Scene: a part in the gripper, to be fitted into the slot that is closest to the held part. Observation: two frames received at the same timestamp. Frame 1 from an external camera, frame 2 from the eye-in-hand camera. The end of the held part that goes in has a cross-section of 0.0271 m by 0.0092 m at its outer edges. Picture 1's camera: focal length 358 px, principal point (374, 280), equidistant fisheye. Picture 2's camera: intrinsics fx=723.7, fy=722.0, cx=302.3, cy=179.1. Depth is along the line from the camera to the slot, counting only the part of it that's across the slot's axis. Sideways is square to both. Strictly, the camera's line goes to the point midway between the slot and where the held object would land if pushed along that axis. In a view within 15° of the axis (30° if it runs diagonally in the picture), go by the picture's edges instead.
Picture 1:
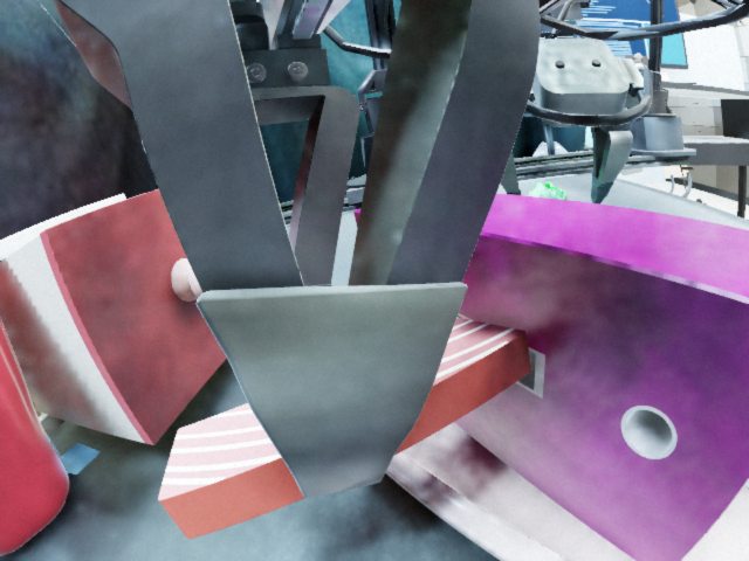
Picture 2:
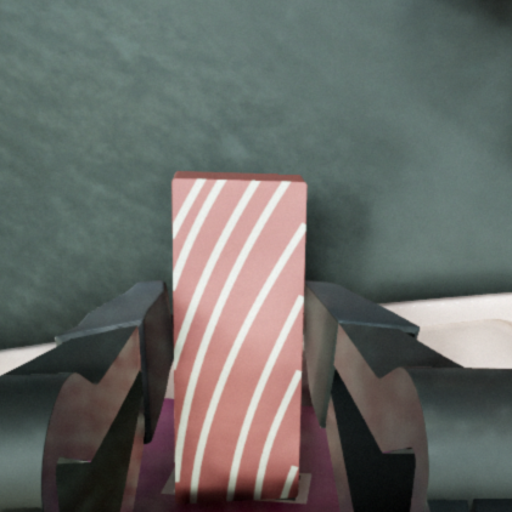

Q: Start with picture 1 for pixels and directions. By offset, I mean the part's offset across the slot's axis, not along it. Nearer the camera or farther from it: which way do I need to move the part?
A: Farther from it.
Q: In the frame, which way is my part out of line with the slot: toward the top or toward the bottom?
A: top
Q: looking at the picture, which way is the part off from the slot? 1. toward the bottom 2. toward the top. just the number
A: 2
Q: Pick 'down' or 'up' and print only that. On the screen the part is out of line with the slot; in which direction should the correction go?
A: down
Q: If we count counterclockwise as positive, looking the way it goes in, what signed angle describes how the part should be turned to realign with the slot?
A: -13°
